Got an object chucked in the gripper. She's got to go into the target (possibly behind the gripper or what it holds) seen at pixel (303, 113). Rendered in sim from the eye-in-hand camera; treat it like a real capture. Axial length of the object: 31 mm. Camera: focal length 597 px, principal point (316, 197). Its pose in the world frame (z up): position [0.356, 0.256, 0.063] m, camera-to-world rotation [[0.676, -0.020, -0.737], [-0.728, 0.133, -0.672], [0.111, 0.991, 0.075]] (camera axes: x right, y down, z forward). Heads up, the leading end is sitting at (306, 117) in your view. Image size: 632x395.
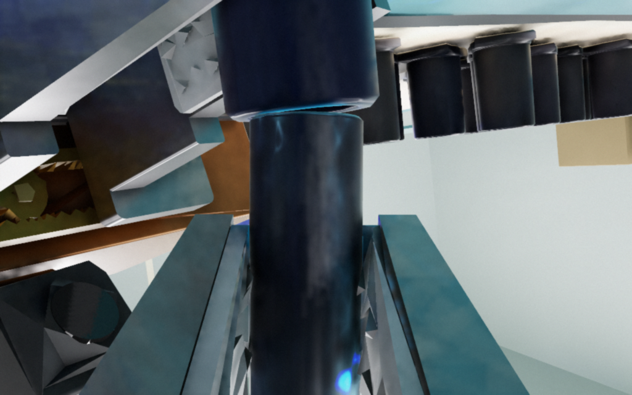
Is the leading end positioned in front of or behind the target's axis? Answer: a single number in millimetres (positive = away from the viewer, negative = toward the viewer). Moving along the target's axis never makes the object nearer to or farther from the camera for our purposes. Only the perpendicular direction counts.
-9

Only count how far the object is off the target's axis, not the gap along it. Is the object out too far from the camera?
No

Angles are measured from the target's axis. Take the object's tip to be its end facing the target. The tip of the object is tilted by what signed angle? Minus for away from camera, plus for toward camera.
-3°

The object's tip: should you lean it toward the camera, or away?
toward

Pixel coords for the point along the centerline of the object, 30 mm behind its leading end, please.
(305, 385)

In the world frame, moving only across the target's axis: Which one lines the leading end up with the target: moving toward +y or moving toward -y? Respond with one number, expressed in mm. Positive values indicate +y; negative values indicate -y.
-6

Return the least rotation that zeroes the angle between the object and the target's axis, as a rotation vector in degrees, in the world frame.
[7, 3, 0]

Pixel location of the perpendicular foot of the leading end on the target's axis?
(304, 121)

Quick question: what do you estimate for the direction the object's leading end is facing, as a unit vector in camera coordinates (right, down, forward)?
[0.00, -1.00, -0.03]

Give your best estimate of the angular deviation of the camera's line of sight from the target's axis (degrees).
86 degrees

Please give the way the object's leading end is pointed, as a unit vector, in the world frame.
[0.04, -0.12, -0.99]

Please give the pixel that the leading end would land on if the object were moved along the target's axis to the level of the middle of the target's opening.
(305, 107)

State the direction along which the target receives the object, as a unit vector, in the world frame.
[0.00, 0.00, -1.00]

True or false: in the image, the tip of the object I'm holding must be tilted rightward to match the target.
False

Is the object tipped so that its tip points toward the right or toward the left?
Its tip points toward the right.

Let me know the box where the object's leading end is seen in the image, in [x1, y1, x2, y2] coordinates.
[249, 110, 363, 122]
